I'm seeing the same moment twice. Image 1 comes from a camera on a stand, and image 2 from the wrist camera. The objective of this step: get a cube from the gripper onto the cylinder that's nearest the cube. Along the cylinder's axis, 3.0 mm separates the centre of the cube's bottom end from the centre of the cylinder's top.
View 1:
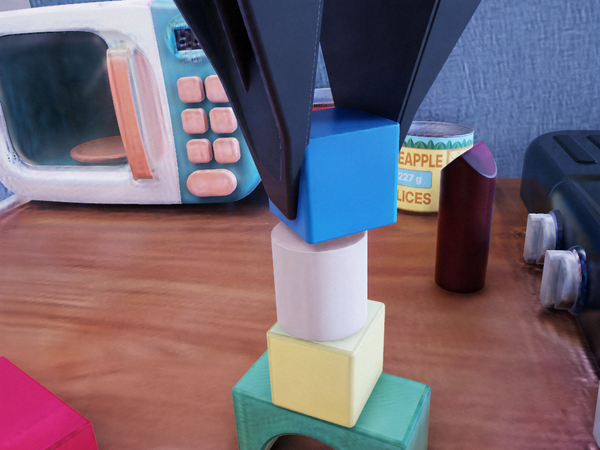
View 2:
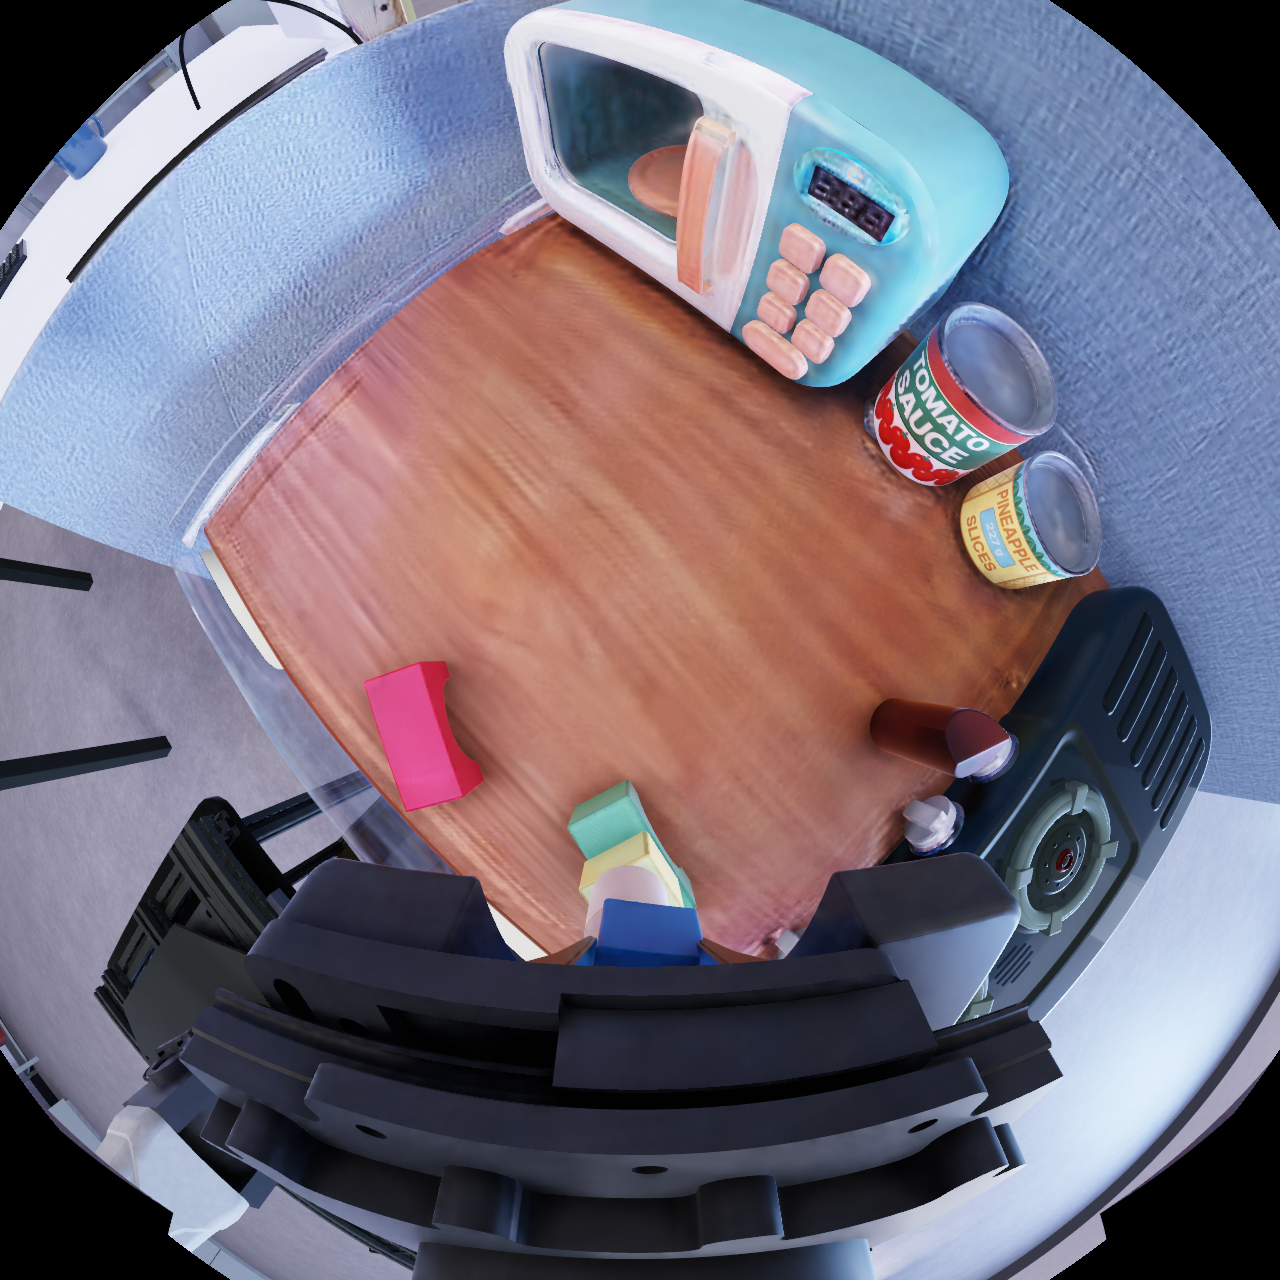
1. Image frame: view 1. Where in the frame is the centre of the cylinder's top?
(318, 230)
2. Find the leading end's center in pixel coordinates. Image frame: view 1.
(331, 216)
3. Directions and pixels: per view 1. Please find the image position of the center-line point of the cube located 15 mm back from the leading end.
(329, 168)
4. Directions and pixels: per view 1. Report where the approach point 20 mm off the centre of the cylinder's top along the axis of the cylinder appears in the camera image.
(316, 165)
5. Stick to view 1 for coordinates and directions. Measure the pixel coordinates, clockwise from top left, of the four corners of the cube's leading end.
(268, 210), (349, 192), (399, 222), (308, 245)
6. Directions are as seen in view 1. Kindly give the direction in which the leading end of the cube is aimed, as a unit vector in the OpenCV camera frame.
[0.05, 0.91, 0.41]
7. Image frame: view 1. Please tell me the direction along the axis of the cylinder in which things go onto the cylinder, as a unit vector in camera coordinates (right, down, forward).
[0.05, 0.92, 0.40]
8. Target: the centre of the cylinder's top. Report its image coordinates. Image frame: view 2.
(628, 937)
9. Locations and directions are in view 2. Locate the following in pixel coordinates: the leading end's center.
(644, 941)
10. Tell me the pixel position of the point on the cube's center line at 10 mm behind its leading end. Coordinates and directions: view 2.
(644, 957)
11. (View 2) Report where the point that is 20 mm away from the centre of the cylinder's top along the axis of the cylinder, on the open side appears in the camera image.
(627, 971)
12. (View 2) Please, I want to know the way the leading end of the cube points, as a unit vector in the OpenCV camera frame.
[-0.01, 0.02, 1.00]
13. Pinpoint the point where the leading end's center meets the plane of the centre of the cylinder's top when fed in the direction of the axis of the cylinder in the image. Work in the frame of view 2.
(643, 936)
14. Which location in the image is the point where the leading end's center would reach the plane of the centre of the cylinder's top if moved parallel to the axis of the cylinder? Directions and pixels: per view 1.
(331, 225)
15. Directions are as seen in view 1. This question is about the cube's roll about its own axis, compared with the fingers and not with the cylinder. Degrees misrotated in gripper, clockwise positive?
+8.6°
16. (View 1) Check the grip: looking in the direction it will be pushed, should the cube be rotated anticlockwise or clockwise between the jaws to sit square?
It should be rotated anticlockwise between the jaws.
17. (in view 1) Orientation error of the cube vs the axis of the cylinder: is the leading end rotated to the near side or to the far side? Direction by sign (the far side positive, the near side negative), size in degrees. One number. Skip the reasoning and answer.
0.8
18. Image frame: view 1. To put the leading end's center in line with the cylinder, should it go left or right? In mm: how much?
3.8 mm left
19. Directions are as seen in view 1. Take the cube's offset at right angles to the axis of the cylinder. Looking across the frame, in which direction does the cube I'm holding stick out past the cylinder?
To the right.
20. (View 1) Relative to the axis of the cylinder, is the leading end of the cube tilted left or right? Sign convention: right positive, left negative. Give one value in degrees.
0.1
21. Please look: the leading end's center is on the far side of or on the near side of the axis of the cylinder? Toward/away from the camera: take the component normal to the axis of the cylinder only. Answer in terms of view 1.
Far side
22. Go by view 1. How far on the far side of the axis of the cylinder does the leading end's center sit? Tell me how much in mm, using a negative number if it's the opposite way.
3.3
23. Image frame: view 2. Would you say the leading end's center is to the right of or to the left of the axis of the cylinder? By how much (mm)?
5.0 mm right
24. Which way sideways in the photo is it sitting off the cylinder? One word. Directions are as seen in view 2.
right
